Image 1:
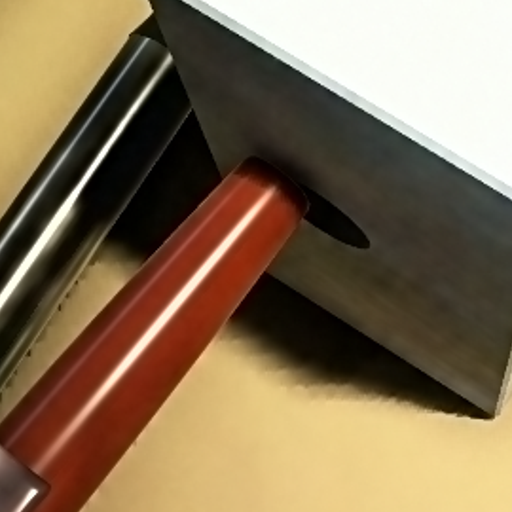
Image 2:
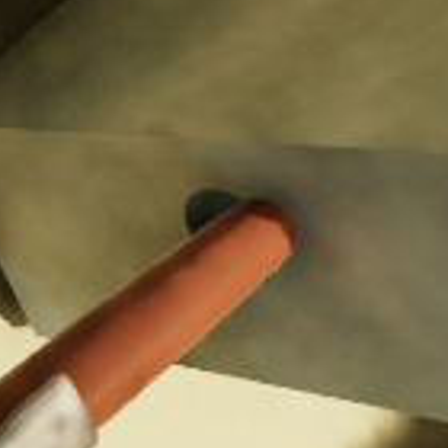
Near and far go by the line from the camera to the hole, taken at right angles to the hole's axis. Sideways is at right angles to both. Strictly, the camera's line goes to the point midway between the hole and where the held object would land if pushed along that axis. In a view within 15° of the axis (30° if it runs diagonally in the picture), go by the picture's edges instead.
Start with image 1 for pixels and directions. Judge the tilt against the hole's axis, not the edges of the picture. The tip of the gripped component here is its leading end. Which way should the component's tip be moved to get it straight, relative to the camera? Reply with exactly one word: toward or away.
away
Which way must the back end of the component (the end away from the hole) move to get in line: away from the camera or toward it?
Toward it
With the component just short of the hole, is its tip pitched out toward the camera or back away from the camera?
Out toward the camera
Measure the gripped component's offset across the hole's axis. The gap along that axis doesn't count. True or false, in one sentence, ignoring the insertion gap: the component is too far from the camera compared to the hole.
False, it is not too far from the camera.
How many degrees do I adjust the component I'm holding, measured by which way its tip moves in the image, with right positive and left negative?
-3.9°
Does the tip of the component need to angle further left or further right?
Further left
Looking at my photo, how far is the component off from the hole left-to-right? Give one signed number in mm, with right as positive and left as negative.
-4.6 mm
